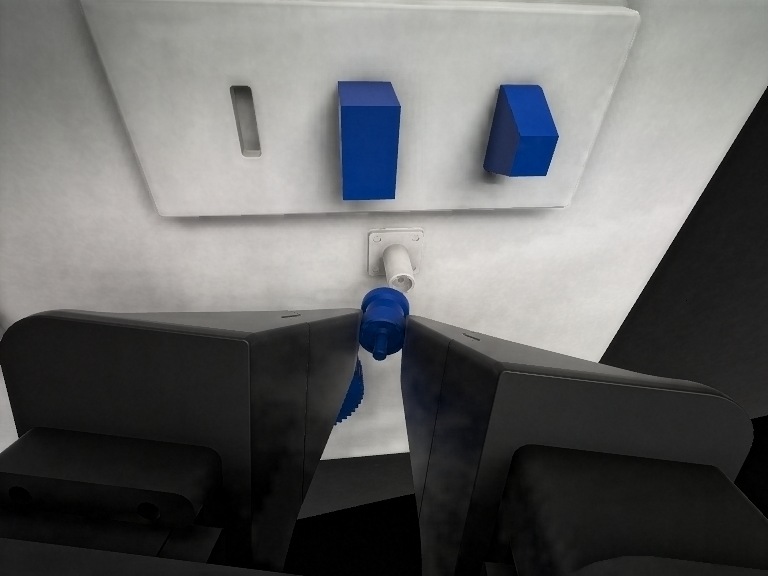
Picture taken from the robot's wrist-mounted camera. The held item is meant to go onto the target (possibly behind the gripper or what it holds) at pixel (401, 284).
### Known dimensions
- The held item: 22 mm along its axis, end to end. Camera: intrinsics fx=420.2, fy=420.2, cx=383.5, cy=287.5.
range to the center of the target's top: 12.7 cm

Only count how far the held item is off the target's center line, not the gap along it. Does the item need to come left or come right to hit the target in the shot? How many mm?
Right, 6.0 mm

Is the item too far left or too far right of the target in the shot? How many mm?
Left, 6.0 mm
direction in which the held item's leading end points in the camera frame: [0.08, -0.56, 0.83]
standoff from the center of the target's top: 5.0 mm
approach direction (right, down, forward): [-0.11, -0.67, 0.74]
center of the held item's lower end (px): (385, 306)
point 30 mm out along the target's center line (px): (419, 364)
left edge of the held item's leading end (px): (362, 308)

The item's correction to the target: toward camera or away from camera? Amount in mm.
Toward camera, 2.6 mm.

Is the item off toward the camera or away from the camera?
away from the camera

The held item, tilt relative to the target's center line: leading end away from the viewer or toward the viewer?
away

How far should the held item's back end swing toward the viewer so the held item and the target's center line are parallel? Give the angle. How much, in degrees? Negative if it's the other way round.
-10

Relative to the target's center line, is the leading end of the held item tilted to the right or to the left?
right

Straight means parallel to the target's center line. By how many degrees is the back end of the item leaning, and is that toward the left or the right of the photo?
10°, toward the left.
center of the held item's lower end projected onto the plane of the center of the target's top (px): (383, 294)
